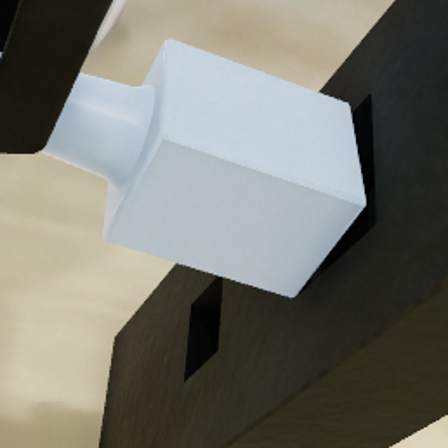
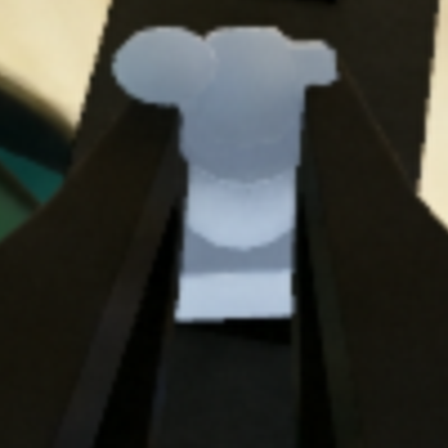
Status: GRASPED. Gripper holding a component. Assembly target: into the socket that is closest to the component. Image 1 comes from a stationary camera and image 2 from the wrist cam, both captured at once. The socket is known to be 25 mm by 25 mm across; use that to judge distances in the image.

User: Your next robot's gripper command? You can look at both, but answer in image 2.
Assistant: Roll the component 13 degrees clockwise, as seen from its tail end. Shift the component 2 mm toward the bottom of the picture. Then guide it straight in.

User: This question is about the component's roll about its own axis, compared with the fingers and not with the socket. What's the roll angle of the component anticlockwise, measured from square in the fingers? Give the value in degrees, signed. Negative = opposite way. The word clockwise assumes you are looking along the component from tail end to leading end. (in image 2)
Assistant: 6
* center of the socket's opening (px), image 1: (334, 194)
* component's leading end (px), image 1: (323, 200)
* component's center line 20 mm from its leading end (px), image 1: (210, 163)
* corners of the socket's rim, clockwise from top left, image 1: (371, 91), (376, 224), (297, 295), (300, 170)
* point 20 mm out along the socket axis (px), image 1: (220, 159)
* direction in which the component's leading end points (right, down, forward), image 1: [0.92, 0.32, 0.24]
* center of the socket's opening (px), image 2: (237, 257)
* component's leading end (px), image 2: (237, 242)
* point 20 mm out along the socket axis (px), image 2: (235, 223)
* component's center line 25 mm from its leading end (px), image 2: (240, 200)
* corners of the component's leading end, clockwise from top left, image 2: (157, 171), (311, 165), (322, 313), (160, 321)
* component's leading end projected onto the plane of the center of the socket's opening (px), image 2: (238, 244)
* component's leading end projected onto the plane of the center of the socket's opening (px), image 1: (328, 202)

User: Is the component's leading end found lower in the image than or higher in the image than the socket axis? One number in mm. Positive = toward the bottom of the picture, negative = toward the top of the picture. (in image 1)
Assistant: 1

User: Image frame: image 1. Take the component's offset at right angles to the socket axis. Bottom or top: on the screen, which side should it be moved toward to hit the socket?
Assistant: top
